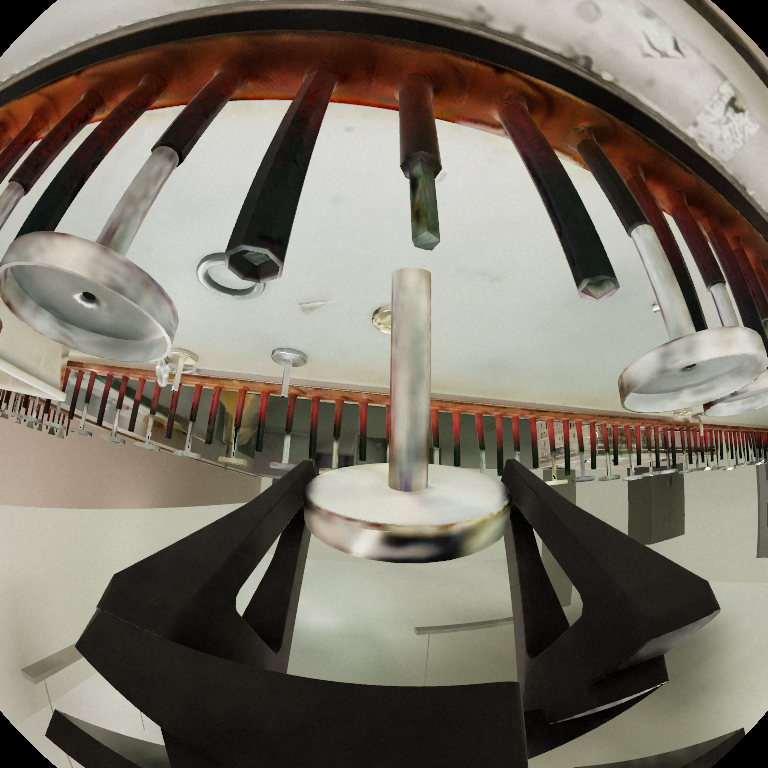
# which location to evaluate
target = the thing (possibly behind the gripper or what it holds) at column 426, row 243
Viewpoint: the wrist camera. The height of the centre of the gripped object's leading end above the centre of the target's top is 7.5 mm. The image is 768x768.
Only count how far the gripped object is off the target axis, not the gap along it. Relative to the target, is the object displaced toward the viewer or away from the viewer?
Away from the viewer
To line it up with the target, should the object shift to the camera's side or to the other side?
the camera's side
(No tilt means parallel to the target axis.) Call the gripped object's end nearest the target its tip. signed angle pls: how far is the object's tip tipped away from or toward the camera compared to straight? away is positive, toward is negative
-20°
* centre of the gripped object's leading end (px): (411, 273)
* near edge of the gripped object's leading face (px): (411, 267)
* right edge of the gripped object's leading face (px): (431, 274)
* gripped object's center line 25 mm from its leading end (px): (410, 352)
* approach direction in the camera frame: [0.05, -0.95, 0.32]
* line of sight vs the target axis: 48°
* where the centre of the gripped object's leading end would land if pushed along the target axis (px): (411, 255)
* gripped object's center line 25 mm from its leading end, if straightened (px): (409, 345)
